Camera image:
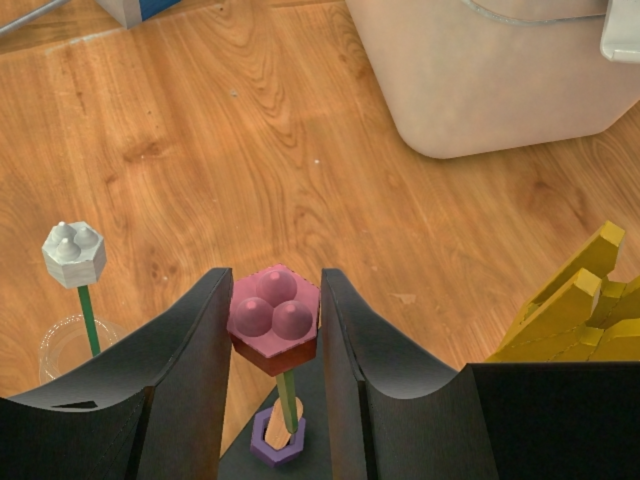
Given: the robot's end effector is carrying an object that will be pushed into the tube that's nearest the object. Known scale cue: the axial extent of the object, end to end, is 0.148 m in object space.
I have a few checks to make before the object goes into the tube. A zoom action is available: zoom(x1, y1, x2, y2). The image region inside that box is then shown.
zoom(220, 350, 350, 480)
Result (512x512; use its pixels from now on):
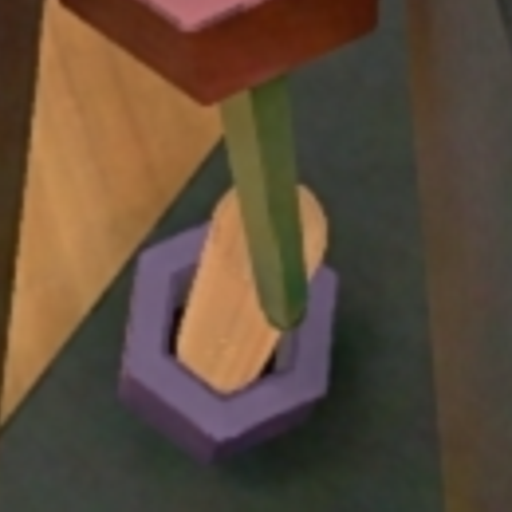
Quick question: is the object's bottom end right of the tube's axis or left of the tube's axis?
Right
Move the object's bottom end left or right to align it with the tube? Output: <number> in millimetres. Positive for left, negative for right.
1.8
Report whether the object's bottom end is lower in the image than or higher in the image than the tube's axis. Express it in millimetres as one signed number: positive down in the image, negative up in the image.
8.9
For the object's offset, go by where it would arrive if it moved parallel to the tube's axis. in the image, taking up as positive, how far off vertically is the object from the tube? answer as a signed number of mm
-8.9 mm
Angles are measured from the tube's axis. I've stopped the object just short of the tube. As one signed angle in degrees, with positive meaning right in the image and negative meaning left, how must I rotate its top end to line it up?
7°
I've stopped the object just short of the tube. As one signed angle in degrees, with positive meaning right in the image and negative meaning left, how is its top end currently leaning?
-7°
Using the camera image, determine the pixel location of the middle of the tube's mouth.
[269, 232]
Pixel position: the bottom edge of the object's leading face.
[285, 334]
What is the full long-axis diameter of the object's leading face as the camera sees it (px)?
41
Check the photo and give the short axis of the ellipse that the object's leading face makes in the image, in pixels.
40
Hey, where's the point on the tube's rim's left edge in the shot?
[220, 230]
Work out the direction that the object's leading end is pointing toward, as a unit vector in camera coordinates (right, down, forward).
[-0.01, 0.46, 0.89]
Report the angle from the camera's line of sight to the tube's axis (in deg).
13
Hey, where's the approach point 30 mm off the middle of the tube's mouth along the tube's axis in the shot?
[297, 166]
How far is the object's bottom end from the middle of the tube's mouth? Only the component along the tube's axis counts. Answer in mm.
Can't tell exactly when looking along the axis: probably 0 to 22 mm. A look from the side would settle it.
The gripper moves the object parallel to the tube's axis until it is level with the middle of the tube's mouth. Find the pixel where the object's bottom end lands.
[284, 316]
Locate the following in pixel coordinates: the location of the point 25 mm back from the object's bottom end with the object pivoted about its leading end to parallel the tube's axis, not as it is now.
[310, 265]
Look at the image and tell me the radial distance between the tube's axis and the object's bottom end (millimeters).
9.1
